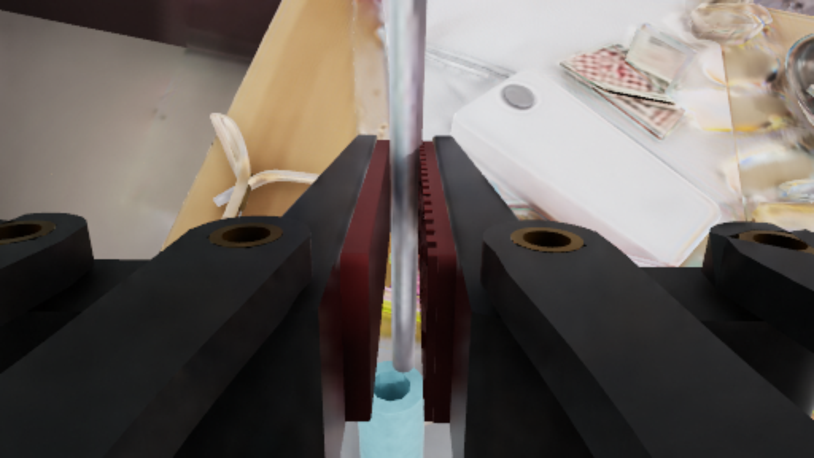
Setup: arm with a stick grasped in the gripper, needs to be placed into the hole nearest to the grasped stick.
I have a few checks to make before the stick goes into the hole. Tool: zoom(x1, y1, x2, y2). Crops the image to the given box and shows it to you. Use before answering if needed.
zoom(300, 270, 470, 440)
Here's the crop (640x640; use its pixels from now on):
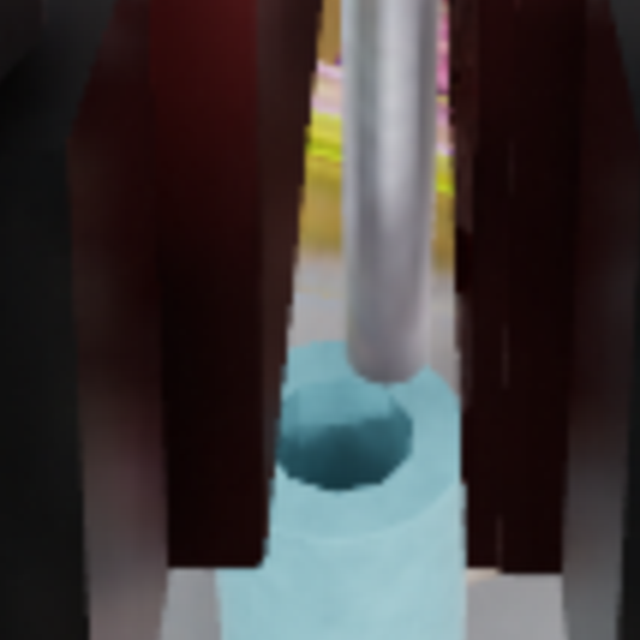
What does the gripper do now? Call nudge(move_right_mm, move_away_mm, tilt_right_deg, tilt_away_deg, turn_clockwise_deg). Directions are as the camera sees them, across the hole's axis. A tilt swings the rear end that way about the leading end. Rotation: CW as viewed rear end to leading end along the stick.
nudge(-3.8, -7.4, 0, 8, 0)
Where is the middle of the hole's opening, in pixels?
(339, 433)
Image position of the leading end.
(387, 350)
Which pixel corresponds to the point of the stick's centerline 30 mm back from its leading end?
(390, 96)
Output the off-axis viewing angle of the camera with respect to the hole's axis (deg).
43 degrees
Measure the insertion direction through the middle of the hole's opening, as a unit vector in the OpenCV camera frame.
[0.00, 0.85, 0.53]
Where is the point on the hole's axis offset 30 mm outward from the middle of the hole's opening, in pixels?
(334, 136)
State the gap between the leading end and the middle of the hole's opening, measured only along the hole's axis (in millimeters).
1.4 mm
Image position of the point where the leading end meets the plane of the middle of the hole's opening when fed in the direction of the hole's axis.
(387, 363)
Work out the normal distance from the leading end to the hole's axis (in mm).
8.3 mm
